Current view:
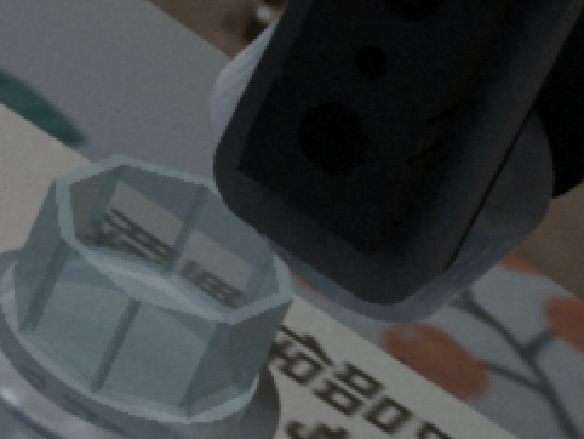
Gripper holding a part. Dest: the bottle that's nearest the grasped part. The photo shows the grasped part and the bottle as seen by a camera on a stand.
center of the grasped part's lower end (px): [333, 187]
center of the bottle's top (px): [174, 237]
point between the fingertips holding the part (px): [429, 132]
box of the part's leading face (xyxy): [207, 52, 456, 324]
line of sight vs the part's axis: 57.4°
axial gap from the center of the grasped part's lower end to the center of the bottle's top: 10 mm
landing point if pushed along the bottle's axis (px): [295, 267]

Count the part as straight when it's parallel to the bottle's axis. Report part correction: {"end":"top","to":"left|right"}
{"end":"top","to":"left"}

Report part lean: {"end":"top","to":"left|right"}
{"end":"top","to":"right"}

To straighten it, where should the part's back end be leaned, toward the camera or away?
It should be leaned away from the camera.

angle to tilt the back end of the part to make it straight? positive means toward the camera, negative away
-5.1°

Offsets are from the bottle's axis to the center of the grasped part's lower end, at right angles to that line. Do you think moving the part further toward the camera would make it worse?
No
